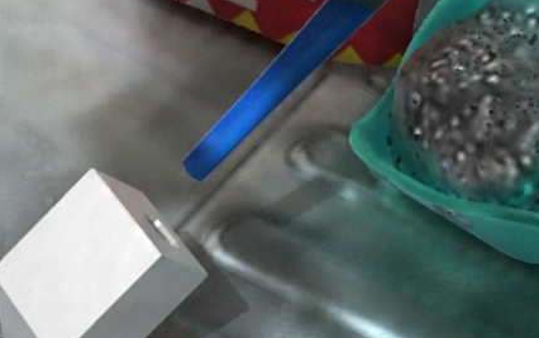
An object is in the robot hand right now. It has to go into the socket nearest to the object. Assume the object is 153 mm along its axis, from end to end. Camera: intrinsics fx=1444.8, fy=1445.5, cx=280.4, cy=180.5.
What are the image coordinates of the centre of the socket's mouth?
(159, 228)
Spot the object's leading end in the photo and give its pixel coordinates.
(189, 174)
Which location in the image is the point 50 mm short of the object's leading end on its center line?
(306, 50)
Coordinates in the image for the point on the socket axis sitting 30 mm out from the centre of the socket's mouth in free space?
(231, 156)
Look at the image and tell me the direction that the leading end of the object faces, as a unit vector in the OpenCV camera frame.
[-0.68, 0.70, 0.23]
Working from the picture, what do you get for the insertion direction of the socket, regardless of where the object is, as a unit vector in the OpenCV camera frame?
[-0.70, 0.70, 0.13]
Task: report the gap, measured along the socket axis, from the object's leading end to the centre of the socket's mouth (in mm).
17.2 mm
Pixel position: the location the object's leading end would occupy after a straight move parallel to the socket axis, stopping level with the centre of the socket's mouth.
(148, 215)
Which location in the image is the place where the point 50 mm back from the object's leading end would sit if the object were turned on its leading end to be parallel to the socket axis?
(311, 51)
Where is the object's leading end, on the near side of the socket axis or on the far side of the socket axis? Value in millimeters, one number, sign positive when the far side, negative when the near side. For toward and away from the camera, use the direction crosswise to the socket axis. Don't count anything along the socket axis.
2.0
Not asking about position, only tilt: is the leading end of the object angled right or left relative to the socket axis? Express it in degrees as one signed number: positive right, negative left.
1
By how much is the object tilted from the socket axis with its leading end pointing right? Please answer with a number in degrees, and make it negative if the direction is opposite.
1
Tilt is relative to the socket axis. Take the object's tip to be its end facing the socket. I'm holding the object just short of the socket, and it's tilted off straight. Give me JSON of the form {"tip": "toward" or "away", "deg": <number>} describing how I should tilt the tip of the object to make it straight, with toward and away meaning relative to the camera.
{"tip": "toward", "deg": 6}
